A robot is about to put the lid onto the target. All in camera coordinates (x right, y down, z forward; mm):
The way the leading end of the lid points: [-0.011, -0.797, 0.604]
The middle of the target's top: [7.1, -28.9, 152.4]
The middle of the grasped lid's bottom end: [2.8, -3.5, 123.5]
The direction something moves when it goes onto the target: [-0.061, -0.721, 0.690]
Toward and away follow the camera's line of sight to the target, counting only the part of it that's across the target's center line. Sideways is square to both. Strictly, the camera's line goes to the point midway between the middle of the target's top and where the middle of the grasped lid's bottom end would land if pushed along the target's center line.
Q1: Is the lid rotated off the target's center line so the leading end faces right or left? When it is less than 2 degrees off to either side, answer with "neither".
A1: right
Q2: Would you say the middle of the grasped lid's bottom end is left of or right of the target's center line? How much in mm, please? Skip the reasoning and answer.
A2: 6.2 mm left
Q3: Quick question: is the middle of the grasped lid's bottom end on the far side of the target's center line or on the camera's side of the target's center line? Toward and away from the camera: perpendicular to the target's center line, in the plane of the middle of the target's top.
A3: camera's side
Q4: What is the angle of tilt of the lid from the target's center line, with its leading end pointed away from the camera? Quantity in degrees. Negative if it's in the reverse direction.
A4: -6.2
